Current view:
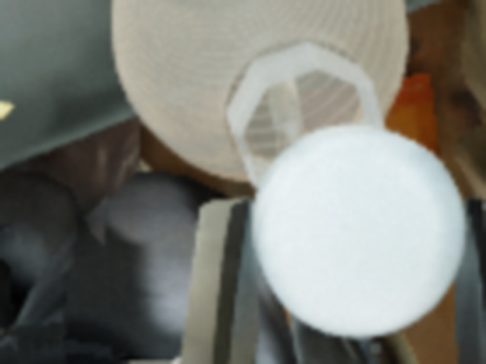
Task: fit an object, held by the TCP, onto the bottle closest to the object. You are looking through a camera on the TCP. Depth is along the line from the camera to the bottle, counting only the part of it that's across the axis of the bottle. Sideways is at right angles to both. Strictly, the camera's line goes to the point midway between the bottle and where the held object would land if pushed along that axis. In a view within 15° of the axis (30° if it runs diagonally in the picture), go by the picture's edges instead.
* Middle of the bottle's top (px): x=311, y=135
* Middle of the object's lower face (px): x=348, y=222
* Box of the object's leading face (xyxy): [251, 124, 441, 315]
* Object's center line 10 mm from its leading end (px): x=363, y=234
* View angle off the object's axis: 16°
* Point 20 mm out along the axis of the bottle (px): x=340, y=195
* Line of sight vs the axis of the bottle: 26°
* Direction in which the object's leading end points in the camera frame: [-0.22, -0.03, 0.97]
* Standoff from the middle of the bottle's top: 8.6 mm
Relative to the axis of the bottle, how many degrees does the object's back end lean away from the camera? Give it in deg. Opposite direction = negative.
-18
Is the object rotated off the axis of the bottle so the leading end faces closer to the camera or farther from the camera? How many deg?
18° farther
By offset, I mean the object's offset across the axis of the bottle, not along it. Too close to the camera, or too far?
Too far.
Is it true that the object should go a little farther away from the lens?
No
